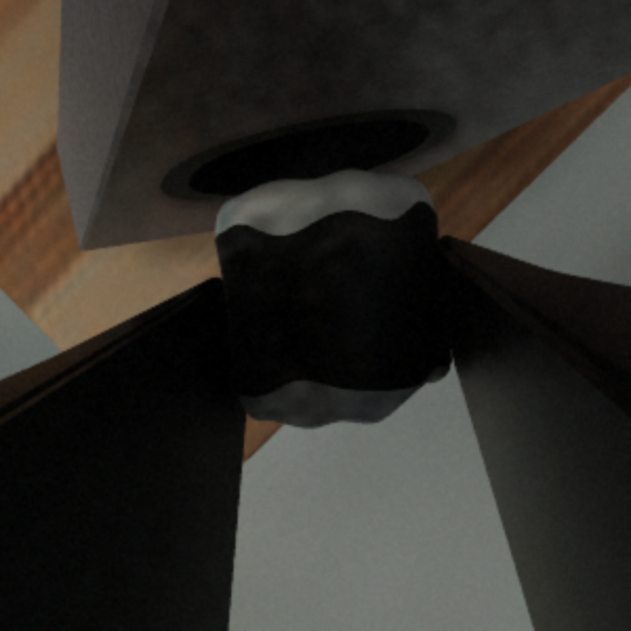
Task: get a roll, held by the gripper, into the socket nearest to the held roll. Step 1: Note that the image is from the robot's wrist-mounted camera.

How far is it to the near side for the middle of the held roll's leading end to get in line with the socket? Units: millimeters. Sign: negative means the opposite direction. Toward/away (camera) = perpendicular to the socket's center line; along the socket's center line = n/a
-0.8

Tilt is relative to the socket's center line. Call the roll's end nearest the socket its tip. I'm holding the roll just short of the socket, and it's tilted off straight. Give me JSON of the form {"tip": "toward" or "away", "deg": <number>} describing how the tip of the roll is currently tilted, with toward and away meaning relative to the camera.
{"tip": "away", "deg": 6}

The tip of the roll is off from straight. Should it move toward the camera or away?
toward

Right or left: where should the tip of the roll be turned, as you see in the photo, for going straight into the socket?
left

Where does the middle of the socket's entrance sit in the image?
(309, 163)

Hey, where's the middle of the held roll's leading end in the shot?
(320, 194)

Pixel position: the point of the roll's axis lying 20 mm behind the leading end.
(335, 322)

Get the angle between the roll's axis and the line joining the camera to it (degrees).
75°

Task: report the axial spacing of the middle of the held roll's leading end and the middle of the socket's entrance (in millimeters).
5.3 mm

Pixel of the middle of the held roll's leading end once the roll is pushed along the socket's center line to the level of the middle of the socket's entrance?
(313, 161)

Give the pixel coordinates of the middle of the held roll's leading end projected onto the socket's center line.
(317, 196)
